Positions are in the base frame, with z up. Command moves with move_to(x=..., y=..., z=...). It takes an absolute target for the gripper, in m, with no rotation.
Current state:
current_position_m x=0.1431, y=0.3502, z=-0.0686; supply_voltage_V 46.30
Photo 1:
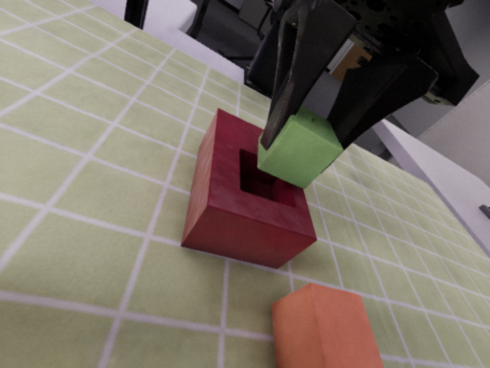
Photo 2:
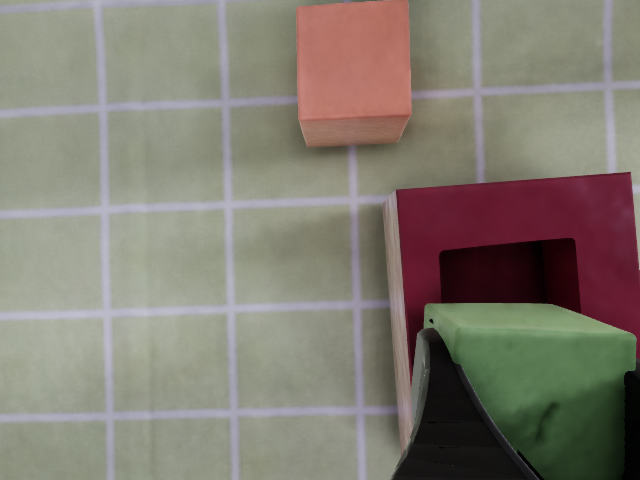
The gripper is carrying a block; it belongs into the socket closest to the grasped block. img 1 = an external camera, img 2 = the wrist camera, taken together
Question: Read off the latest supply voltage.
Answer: 46.30 V
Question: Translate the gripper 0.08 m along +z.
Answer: move_to(x=0.1431, y=0.3502, z=0.0114)
